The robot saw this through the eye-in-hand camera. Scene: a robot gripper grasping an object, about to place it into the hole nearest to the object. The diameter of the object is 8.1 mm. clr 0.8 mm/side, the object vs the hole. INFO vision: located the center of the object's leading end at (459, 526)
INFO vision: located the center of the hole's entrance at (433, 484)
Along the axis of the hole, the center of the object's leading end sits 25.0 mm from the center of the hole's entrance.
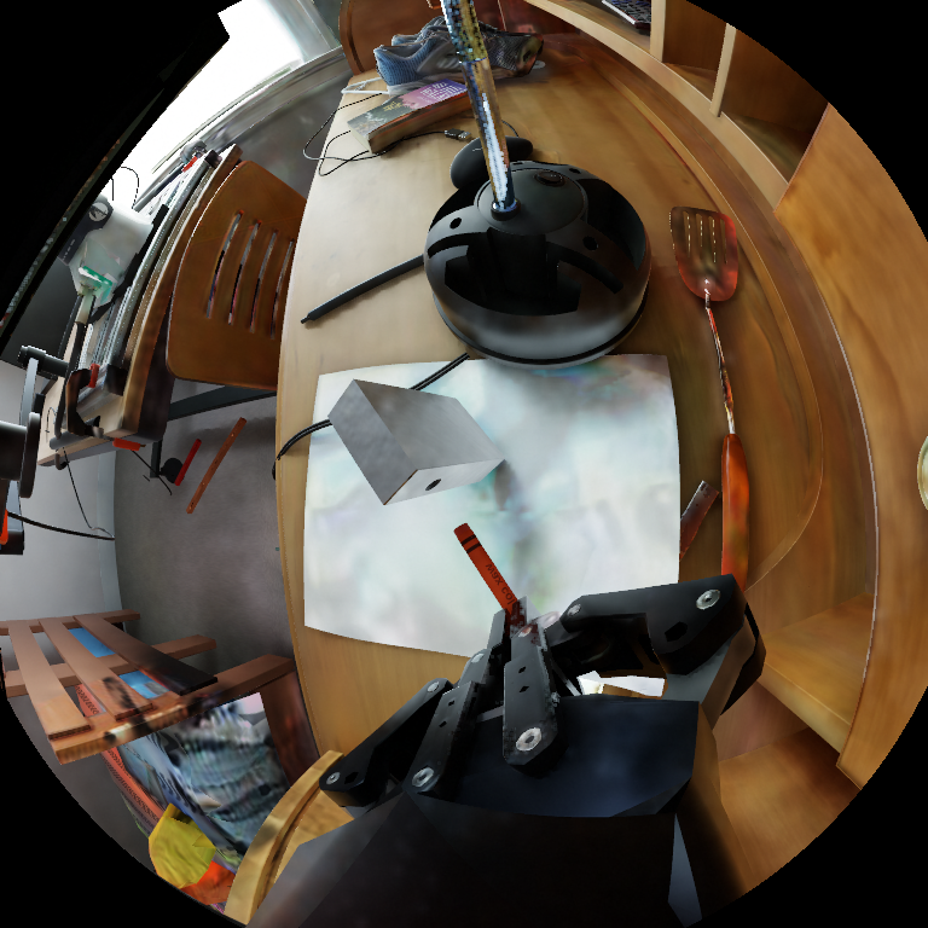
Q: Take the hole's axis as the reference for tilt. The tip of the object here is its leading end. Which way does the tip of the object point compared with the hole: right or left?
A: Right

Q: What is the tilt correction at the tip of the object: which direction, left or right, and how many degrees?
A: Left, 4.2°

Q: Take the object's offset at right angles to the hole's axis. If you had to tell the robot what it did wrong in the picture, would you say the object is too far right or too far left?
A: I'd say it's too far left.

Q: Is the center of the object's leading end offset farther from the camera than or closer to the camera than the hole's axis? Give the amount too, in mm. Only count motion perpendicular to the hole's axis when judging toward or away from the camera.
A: Unclear from this view: probably between 6.0 mm closer and 4.0 mm farther. A closer look or another angle would help.

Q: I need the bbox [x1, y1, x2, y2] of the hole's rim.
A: [425, 478, 441, 490]

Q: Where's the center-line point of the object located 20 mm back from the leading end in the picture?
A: (482, 562)

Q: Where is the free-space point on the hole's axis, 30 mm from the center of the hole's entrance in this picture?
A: (469, 533)

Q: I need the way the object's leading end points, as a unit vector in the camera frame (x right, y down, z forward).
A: [-0.53, -0.79, 0.31]

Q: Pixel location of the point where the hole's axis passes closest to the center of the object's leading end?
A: (463, 525)

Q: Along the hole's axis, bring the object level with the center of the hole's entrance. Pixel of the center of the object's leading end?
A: (429, 485)

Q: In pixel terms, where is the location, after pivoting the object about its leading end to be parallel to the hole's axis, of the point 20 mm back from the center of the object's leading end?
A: (485, 560)
